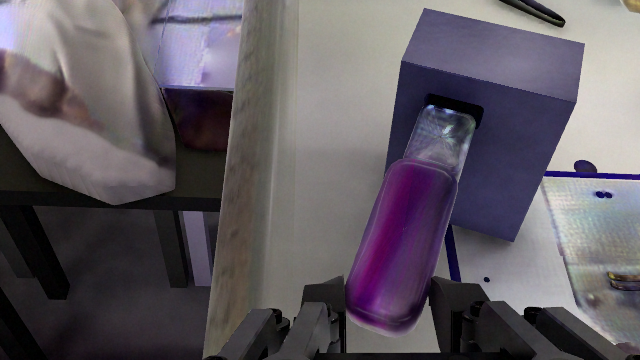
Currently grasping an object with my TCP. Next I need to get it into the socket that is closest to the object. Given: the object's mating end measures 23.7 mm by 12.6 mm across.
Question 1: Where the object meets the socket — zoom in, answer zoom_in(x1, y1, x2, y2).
zoom_in(310, 50, 560, 300)
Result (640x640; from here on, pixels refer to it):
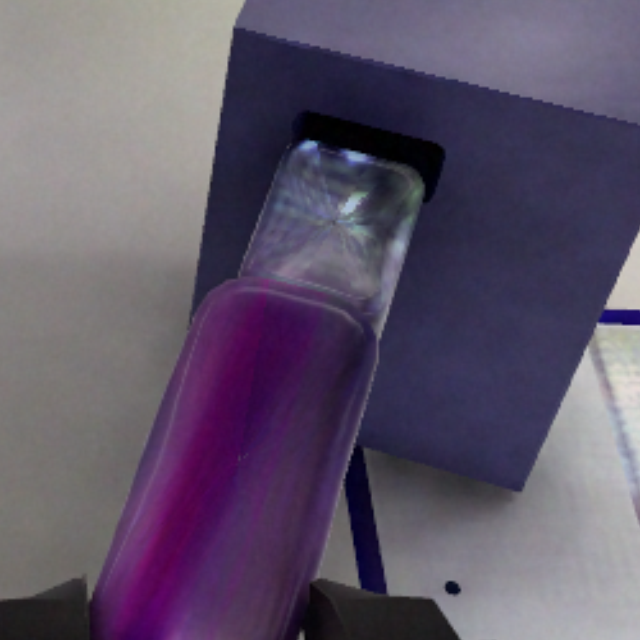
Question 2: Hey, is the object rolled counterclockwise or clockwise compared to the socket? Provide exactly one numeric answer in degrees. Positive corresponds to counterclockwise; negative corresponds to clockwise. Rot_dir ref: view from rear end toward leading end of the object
0
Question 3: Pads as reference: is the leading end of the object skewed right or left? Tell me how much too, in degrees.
20° right
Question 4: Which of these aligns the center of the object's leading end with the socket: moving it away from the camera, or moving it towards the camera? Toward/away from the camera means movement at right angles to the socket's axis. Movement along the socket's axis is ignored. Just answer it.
towards
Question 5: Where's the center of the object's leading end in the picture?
(355, 170)
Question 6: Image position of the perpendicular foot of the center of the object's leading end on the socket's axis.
(361, 163)
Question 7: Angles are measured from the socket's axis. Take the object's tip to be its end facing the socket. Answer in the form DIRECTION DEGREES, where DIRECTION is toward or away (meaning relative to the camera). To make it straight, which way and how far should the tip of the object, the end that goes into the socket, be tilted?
away 7
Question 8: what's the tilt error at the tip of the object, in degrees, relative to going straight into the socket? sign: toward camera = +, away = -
+7°
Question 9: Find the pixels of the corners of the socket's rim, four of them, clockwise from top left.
(295, 107), (449, 145), (430, 207), (283, 169)
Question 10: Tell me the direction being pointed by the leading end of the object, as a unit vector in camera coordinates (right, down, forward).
[0.35, -0.78, 0.51]
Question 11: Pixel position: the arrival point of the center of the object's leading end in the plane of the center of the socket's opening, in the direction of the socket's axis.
(357, 164)
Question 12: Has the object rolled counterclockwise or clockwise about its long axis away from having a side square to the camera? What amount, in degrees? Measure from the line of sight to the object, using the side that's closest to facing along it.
4° counterclockwise
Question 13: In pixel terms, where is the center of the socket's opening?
(363, 158)
